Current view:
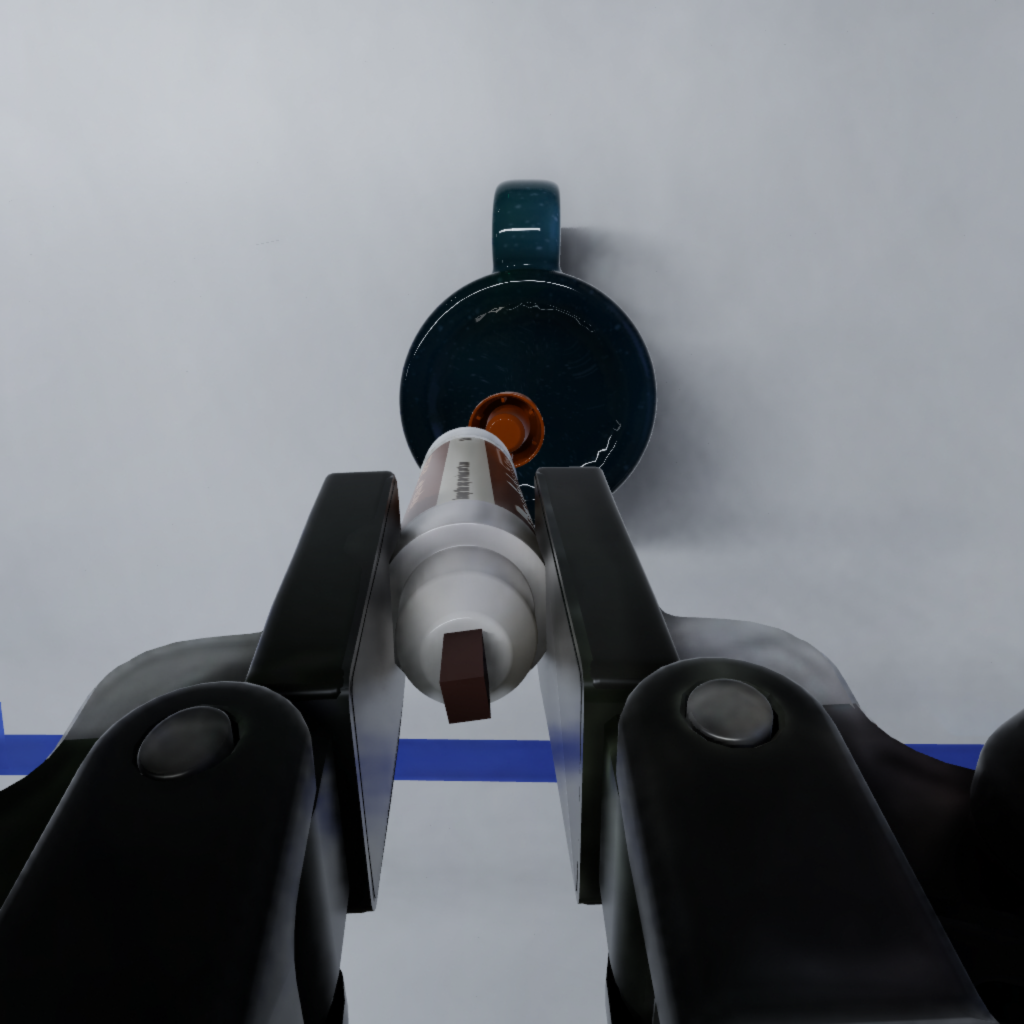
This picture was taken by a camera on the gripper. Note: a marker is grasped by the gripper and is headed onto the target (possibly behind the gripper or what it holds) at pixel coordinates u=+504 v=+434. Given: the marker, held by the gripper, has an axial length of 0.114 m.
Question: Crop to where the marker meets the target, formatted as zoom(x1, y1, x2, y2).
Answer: zoom(410, 370, 570, 530)
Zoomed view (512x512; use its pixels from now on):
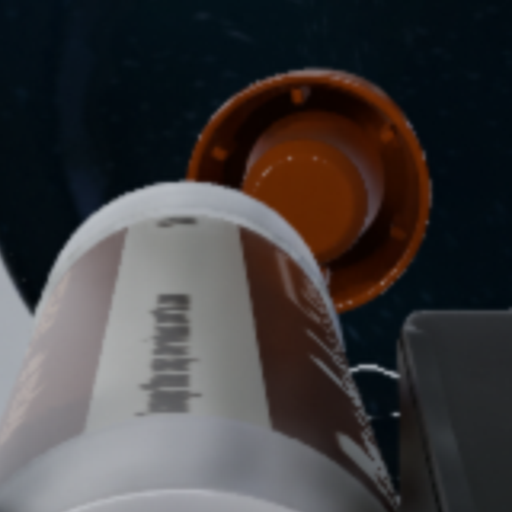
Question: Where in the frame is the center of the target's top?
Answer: (303, 204)
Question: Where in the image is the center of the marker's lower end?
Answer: (186, 325)
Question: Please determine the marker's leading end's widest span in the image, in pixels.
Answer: 289
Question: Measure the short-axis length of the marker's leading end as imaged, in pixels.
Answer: 284
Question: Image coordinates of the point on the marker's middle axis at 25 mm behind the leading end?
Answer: (186, 391)
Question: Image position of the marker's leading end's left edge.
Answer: (41, 326)
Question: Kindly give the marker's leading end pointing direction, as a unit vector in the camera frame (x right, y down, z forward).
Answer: [-0.05, -0.19, 0.98]
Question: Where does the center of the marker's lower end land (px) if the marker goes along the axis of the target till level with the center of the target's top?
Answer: (222, 263)
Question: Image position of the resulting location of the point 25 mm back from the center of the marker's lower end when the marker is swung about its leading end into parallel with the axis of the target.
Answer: (141, 402)
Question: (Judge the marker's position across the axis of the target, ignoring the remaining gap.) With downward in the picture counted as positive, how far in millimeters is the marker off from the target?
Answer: +4.3 mm
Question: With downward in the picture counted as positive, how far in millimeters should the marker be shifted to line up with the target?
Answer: -4.3 mm
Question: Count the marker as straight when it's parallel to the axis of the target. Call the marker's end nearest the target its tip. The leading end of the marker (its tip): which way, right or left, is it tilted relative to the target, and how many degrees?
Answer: Left, 5°
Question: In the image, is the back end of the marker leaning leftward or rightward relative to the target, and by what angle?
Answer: Rightward, 5°
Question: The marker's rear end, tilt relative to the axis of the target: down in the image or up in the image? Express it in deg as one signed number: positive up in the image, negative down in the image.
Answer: 1
